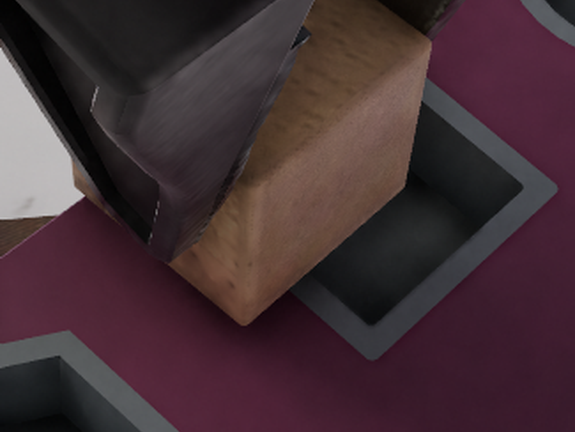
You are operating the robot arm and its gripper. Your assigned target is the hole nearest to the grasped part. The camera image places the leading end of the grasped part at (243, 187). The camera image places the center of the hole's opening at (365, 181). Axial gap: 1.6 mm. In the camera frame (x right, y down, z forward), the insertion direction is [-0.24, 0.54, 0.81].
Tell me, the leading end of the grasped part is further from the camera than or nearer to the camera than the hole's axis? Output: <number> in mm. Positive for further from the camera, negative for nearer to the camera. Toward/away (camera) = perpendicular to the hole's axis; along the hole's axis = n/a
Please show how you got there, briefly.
Leading end at (243, 187), hole at (365, 181)
Gap along the axis ≈ 1.6 mm
Pushed straight in, it lands at (242, 194)
Its miss has a component of 34.9 px nearer to the camera
Scale that way ≈ 6.34 px/mm
Offset = 34.9 / 6.34 = 5.5 mm
Final answer: -5.5
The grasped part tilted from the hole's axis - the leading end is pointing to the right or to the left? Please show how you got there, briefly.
Leading end at (243, 187)
10 mm back along its center line: (245, 141)
If it were straight, that would be at (248, 144)
The difference has a component of 3.9 px to the left
At about 8.19 px/mm, that's 3.9 / 8.19 = 0.5 mm
Its rear end leans asin(0.5 / 10) = 3° that way, so its leading end points to the right
Final answer: right
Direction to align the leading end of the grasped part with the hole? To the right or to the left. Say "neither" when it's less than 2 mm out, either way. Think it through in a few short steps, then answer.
Leading end at (243, 187), hole at (365, 181)
Gap along the axis ≈ 1.6 mm
Pushed straight in, it lands at (242, 194)
Its miss has a component of 118.9 px to the left
Scale that way ≈ 7.66 px/mm
Offset = 118.9 / 7.66 = 15.5 mm
Final answer: right
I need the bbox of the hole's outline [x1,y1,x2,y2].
[196, 50, 525, 327]
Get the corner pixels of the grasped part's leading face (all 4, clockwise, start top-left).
(71, 186), (242, 59), (407, 187), (243, 330)
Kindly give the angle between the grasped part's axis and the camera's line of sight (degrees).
35°
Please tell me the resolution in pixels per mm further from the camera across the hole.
6.2
